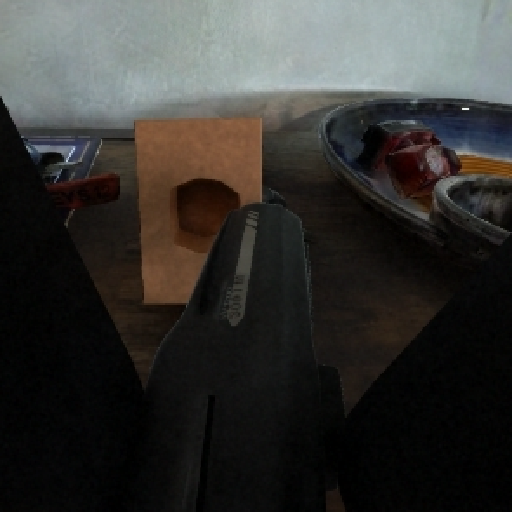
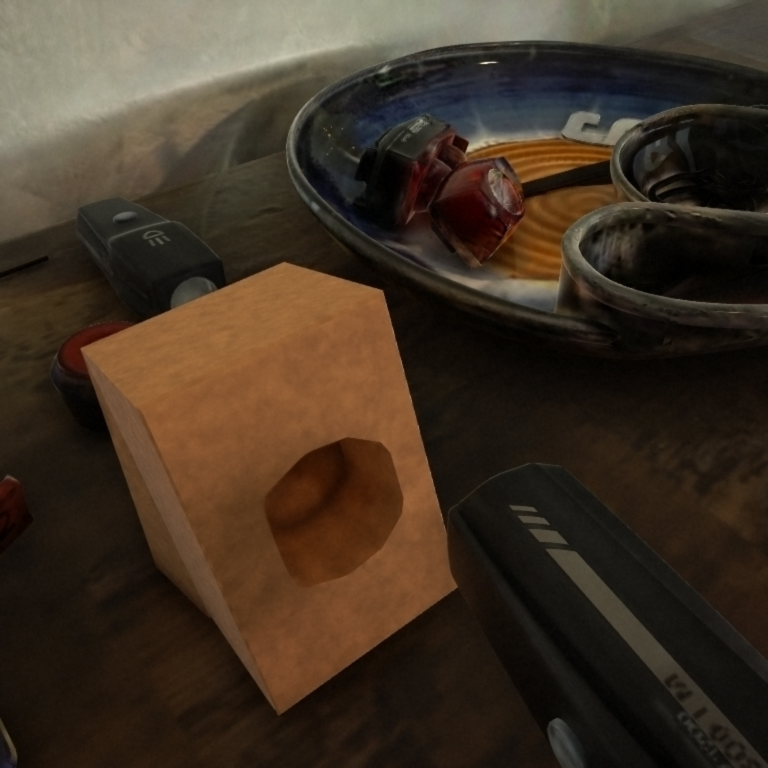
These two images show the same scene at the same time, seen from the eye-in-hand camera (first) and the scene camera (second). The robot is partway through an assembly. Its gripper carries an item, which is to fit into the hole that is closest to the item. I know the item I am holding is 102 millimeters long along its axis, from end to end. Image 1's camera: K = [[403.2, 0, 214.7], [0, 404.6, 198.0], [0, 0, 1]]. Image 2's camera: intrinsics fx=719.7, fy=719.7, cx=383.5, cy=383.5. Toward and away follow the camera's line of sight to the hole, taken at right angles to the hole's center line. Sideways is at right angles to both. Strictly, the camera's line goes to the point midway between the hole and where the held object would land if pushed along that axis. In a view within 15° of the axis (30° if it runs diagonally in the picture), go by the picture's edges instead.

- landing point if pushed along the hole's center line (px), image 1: [255, 219]
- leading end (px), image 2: [497, 515]
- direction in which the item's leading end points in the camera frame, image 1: [0.16, -0.46, 0.87]
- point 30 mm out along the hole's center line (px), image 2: [422, 583]
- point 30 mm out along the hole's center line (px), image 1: [199, 234]
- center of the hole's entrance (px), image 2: [335, 512]
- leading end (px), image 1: [261, 235]
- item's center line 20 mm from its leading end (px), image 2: [564, 597]
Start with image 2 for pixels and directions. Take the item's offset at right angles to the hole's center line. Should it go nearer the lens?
Yes
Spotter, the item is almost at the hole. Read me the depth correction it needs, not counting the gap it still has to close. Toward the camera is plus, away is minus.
+12.5 mm
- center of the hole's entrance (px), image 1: [203, 215]
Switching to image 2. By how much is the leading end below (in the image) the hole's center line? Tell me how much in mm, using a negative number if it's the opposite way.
-17.4
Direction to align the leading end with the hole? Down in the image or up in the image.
down
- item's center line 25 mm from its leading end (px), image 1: [256, 281]
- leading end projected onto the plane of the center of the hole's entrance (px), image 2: [420, 468]
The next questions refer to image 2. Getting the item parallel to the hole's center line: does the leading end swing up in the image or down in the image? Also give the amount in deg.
16.7° down
